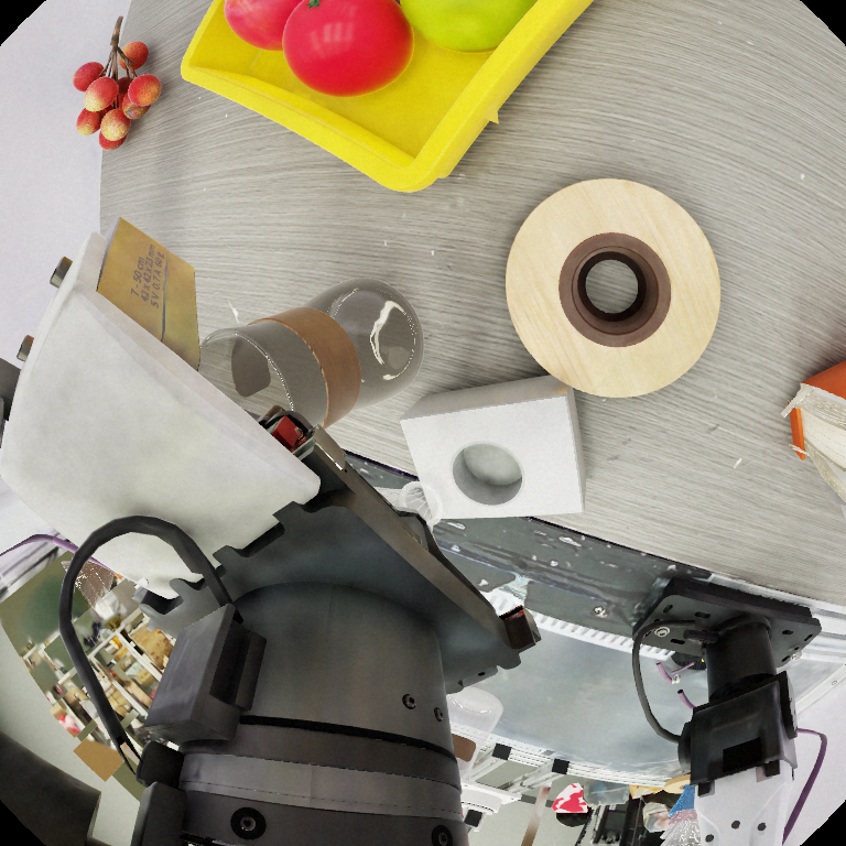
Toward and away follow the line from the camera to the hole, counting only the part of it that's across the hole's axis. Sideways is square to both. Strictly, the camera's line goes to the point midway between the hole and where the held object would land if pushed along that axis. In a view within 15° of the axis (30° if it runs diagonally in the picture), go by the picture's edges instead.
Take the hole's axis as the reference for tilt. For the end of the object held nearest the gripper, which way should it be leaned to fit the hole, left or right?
right
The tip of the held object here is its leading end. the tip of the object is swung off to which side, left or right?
right
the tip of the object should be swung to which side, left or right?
left
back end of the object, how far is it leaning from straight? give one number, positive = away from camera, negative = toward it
-5.0°
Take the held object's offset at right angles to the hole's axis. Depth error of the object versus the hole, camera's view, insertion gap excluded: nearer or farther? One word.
farther
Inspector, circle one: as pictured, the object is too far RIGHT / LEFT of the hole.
Left
